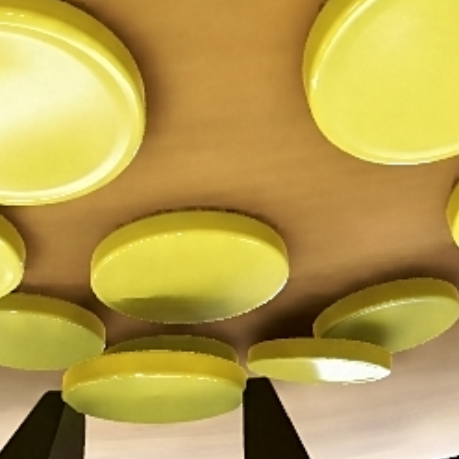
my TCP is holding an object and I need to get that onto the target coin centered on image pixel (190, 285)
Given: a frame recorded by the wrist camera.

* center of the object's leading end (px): (155, 380)
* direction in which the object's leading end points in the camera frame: [0.04, -0.77, 0.64]
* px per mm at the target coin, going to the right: 7.0
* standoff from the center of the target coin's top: 9.7 mm
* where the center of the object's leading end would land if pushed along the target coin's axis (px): (154, 324)

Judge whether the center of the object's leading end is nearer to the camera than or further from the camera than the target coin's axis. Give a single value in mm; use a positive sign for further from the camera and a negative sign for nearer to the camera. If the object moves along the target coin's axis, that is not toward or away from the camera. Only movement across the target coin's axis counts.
+13.5
